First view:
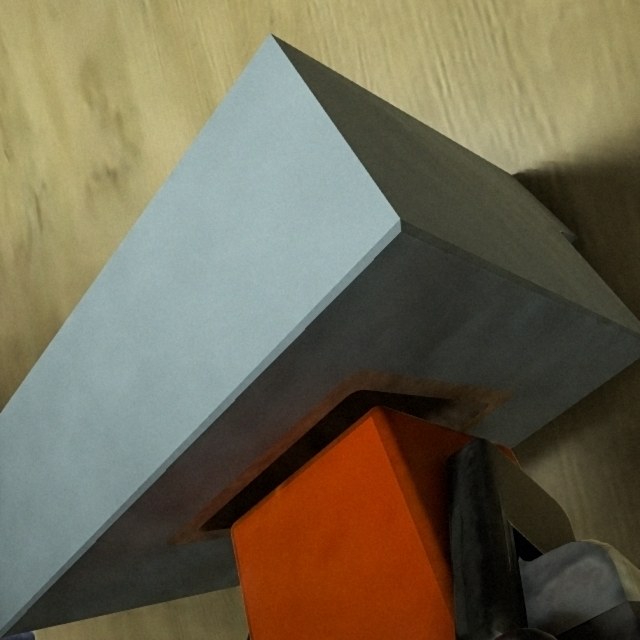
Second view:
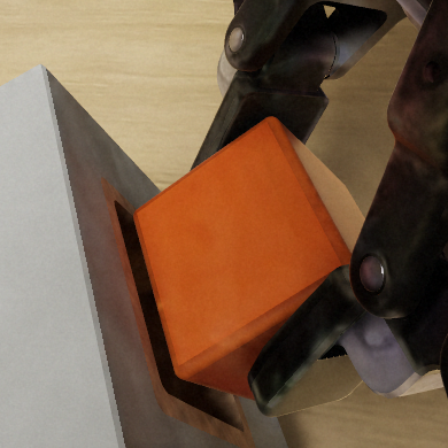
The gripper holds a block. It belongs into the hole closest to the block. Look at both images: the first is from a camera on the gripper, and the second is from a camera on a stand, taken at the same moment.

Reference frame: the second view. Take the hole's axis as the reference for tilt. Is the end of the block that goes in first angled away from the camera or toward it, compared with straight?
away

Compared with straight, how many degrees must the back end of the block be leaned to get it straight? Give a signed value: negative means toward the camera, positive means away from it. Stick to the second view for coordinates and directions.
+9.9°

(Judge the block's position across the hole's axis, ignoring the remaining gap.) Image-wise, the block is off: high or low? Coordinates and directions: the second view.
Low

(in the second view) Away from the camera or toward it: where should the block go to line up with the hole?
Toward it

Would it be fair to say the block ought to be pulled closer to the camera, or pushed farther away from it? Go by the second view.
pulled

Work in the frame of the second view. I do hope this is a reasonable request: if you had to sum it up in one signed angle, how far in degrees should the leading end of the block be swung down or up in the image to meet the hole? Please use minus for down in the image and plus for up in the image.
+4.6°
